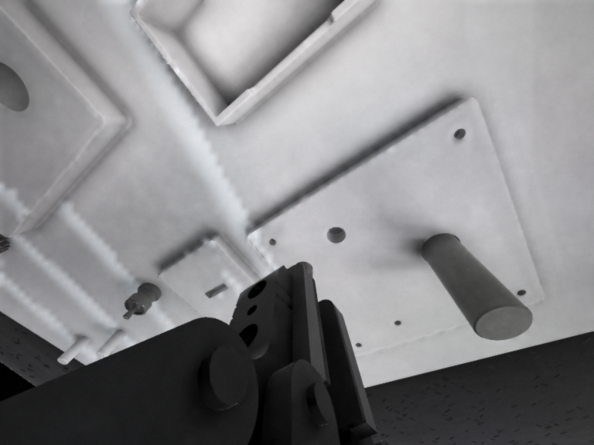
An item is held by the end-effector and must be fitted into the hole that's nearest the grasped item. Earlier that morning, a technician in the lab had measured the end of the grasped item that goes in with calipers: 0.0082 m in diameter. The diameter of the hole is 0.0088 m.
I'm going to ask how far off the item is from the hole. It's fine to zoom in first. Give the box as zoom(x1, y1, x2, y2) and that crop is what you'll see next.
zoom(250, 210, 370, 330)
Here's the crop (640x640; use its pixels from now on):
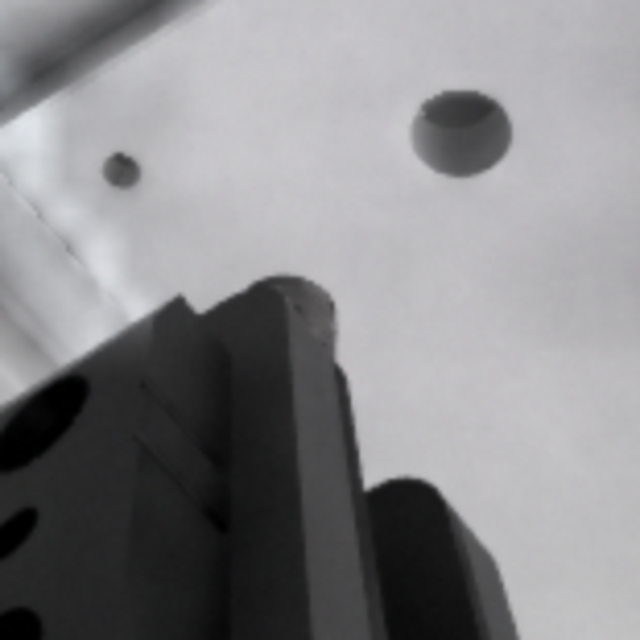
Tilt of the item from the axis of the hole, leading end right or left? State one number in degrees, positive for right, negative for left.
-1
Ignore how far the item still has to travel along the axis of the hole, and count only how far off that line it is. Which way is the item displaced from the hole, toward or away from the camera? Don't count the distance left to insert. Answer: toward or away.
away
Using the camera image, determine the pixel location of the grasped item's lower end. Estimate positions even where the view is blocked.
(285, 316)
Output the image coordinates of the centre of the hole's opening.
(460, 134)
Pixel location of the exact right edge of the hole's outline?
(510, 135)
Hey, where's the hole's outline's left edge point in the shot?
(410, 133)
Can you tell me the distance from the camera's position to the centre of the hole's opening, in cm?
11.1 cm
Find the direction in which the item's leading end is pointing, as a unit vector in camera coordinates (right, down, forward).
[0.08, -0.42, 0.90]
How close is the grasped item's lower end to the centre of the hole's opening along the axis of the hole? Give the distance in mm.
20.2 mm
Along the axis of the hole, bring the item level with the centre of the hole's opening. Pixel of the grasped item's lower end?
(301, 180)
